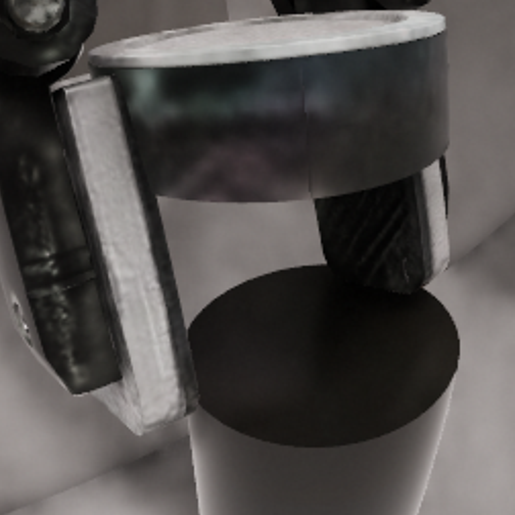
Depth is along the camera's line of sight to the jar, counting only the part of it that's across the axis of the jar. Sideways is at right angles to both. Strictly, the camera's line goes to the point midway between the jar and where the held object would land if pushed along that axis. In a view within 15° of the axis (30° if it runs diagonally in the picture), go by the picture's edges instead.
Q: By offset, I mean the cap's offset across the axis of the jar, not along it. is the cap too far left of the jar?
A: yes

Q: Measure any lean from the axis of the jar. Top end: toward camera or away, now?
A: away
